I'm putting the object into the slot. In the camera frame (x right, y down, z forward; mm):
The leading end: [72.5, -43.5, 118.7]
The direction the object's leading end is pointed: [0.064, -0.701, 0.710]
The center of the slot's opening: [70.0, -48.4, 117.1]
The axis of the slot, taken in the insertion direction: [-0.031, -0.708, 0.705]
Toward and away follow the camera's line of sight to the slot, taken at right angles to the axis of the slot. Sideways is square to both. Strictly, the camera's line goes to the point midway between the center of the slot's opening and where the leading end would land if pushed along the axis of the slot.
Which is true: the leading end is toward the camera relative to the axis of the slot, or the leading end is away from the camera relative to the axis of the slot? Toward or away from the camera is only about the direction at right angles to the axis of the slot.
away

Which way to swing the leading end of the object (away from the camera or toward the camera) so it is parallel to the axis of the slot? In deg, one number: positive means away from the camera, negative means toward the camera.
-5

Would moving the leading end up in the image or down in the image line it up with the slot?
up
